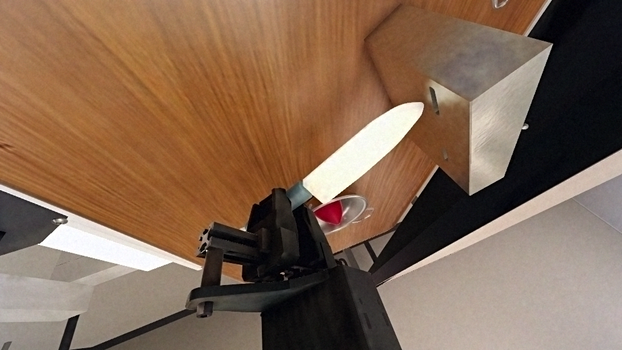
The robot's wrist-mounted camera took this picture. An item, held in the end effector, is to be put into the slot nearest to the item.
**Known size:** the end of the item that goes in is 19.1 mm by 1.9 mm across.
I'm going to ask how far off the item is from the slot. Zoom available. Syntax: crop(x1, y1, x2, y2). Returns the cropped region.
crop(300, 30, 480, 210)
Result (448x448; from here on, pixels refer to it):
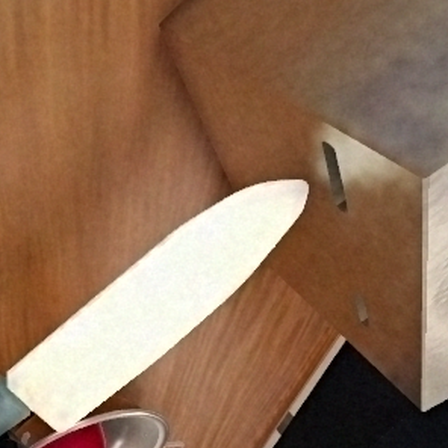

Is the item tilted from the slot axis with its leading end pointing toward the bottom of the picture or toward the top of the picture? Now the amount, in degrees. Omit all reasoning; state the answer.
0 degrees

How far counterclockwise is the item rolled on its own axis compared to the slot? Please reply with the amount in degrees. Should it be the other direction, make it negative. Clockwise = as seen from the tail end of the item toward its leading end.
21

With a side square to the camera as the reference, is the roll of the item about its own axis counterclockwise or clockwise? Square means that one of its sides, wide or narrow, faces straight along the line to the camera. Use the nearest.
Clockwise

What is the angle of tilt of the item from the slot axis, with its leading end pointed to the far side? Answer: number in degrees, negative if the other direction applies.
1

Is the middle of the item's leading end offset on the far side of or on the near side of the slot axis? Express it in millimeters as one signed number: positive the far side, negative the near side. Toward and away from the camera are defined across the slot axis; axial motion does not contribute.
8.2

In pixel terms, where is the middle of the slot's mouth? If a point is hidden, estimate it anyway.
(335, 180)

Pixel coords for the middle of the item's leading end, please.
(307, 184)

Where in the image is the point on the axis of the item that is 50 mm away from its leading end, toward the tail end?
(122, 324)

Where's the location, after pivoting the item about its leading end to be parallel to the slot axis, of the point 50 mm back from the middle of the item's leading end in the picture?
(122, 324)
